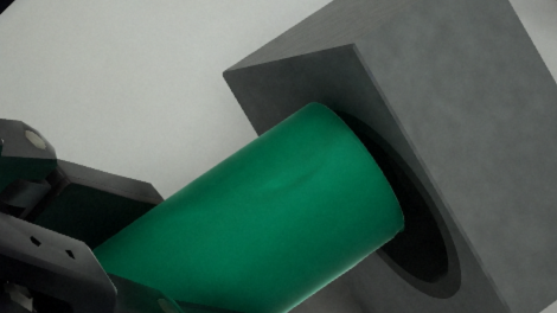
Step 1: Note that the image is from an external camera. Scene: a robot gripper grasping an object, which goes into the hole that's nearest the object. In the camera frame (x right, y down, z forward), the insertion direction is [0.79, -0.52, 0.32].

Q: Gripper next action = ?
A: Swing the object's tail end 7.7 degrees closer to the camera, pivoting on its leading end. Move the object 9.4 mm down in the image and 5.9 mm farther from the camera. Then push it straight in.
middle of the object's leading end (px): (359, 166)
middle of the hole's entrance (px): (387, 205)
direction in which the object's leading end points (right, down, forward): [0.81, -0.55, 0.19]
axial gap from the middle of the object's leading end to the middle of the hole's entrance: 2.3 mm
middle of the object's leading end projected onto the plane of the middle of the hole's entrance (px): (368, 159)
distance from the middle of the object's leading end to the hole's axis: 11.1 mm
